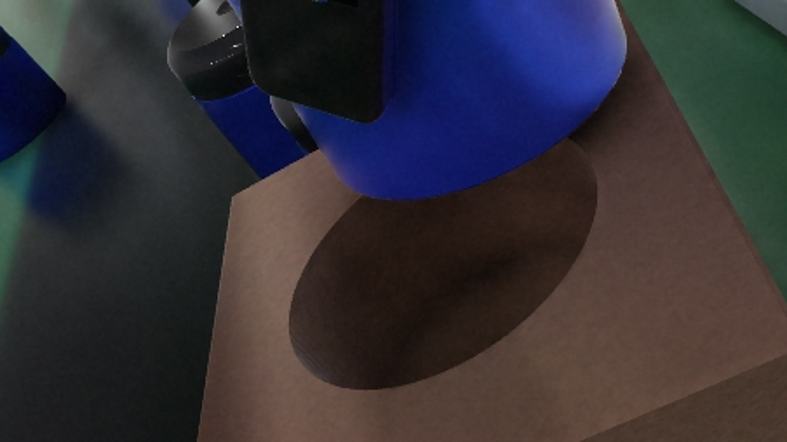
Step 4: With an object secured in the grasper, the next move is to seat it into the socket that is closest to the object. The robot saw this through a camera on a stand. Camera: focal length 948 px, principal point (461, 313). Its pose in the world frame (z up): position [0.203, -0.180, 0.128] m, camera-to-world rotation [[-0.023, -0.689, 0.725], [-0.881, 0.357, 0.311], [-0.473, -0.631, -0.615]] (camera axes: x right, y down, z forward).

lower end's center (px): (472, 94)
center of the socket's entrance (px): (434, 247)
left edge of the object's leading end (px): (334, 172)
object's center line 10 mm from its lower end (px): (451, 49)
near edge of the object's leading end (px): (528, 165)
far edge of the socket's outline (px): (393, 171)
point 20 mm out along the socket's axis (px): (372, 162)
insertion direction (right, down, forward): [0.47, 0.63, 0.61]
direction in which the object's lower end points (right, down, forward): [0.38, 0.67, 0.64]

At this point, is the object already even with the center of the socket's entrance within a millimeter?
no
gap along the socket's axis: 6.8 mm
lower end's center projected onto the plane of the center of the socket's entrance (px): (489, 122)

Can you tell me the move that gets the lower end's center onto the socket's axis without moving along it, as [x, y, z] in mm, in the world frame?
[-30.1, 12.1, 0.0]

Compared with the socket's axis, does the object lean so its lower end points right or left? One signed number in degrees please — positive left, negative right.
+6

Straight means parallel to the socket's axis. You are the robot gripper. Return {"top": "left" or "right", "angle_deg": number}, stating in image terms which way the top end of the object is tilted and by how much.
{"top": "right", "angle_deg": 6}

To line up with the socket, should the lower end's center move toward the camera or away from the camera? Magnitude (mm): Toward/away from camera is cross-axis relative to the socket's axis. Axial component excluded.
25.0 mm toward

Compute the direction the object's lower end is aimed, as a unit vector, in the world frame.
[-0.01, 0.10, -1.00]

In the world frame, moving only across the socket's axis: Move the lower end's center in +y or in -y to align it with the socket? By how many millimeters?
12.1 mm +y
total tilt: 6°
